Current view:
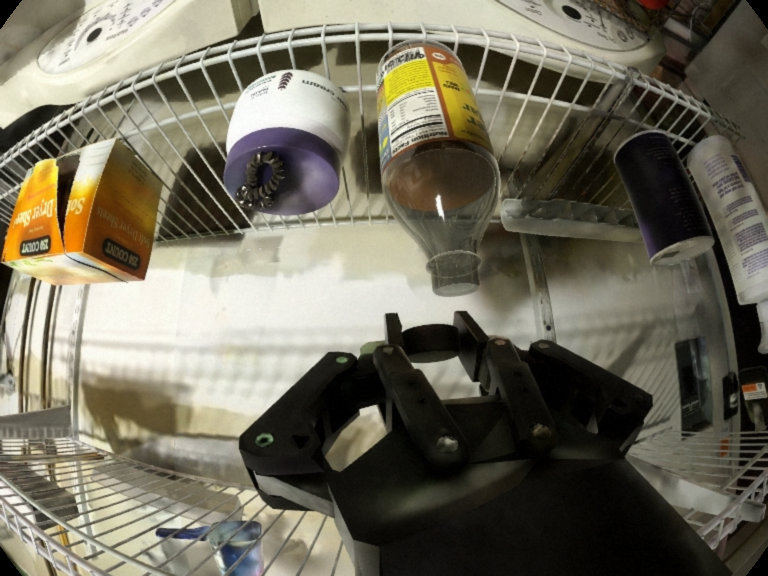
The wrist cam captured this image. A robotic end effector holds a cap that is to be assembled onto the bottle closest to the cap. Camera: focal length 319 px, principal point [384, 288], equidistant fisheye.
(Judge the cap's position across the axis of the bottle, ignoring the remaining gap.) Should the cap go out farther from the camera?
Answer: No
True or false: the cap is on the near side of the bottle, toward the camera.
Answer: False
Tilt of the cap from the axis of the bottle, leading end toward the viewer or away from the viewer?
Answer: Away
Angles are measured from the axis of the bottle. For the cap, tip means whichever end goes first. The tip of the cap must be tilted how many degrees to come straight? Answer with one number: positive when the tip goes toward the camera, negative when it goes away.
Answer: +7°
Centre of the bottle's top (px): [456, 290]
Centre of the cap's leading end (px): [429, 333]
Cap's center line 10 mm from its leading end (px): [431, 352]
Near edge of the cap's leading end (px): [426, 324]
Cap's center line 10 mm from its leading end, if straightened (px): [430, 352]
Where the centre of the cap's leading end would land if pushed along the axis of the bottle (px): [426, 297]
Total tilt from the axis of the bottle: 7 degrees
